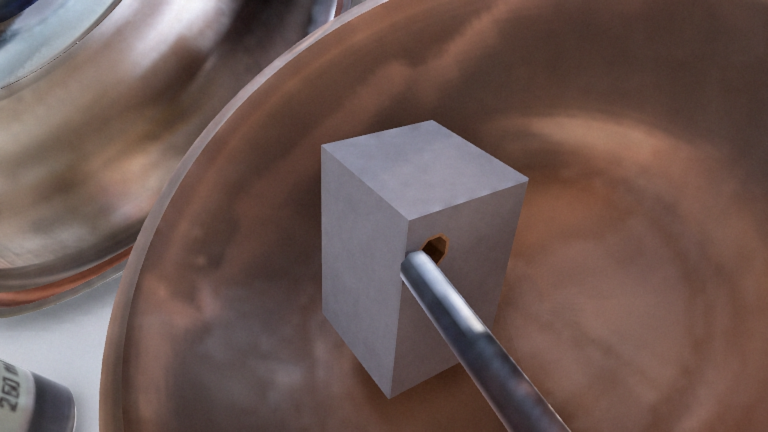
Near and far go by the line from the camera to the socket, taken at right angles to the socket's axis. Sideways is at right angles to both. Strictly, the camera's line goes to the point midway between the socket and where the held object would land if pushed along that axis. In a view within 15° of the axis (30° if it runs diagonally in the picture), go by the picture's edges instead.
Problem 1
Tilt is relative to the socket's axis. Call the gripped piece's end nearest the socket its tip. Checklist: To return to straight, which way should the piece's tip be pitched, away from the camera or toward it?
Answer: The tip should be pitched 14° toward the camera.
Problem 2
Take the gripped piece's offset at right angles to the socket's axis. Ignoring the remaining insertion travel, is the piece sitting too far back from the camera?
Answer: No.
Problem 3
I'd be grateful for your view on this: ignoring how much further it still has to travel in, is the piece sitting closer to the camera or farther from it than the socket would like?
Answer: closer
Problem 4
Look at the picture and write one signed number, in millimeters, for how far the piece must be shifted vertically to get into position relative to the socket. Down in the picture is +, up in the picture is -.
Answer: -4.8 mm
